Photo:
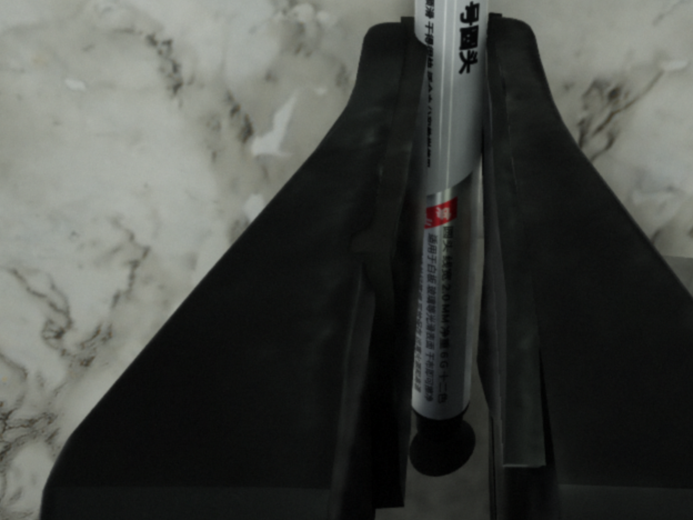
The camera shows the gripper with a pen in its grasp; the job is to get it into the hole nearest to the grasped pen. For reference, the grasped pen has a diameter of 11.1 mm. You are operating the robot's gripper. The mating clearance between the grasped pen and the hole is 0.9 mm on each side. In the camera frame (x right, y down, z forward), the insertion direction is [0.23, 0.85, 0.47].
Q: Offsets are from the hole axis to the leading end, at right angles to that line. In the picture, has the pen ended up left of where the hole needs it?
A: No
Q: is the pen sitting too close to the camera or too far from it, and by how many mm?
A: too far from the camera, 1.7 mm
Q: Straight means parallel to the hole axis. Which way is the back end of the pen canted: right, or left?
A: It's canted right.
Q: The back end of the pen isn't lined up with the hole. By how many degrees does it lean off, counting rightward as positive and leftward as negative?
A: +16°
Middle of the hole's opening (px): (442, 445)
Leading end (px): (438, 424)
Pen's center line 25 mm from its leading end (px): (441, 323)
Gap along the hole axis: 3.5 mm
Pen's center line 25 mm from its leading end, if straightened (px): (402, 329)
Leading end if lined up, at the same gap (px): (437, 433)
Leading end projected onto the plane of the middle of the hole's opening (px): (443, 437)
